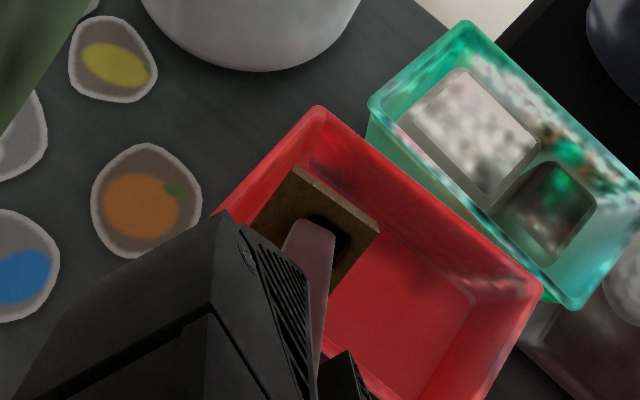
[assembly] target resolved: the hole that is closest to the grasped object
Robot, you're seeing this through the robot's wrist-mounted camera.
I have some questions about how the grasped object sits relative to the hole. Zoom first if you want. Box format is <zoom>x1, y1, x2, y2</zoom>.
<zoom>210, 150, 380, 320</zoom>
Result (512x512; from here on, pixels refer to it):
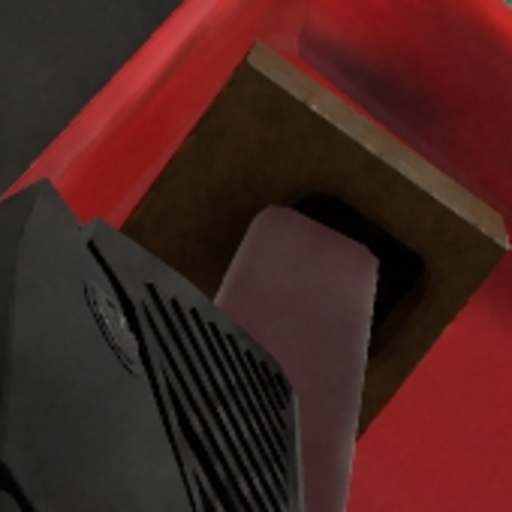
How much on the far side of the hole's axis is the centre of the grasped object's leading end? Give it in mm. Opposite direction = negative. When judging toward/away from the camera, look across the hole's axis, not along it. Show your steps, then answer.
Leading end at (302, 274), hole at (337, 278)
Gap along the axis ≈ 0.5 mm
Pushed straight in, it lands at (302, 273)
Its miss has a component of 1.5 px closer to the camera
Scale that way ≈ 6.59 px/mm
Offset = 1.5 / 6.59 = 0.2 mm
=> -0.2
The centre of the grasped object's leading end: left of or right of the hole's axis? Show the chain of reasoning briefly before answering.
Leading end at (302, 274), hole at (337, 278)
Gap along the axis ≈ 0.5 mm
Pushed straight in, it lands at (302, 273)
Its miss has a component of 35.8 px left
Scale that way ≈ 6.9 px/mm
Offset = 35.8 / 6.9 = 5.2 mm
=> Left
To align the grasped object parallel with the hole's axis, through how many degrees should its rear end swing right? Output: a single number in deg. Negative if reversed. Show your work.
Leading end at (302, 274)
30 mm back along its center line: (281, 345)
If it were straight, that would be at (291, 347)
The difference has a component of 10.0 px left
At about 7.99 px/mm, that's 10.0 / 7.99 = 1.3 mm
Its rear end leans asin(1.3 / 30) = 2° that way, so its leading end points right
=> +2
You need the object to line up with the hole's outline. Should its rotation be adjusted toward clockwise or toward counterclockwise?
It should be adjusted toward clockwise.
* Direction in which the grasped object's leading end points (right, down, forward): [0.07, -0.22, 0.97]
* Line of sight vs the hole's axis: 18°
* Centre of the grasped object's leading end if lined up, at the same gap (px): (337, 279)
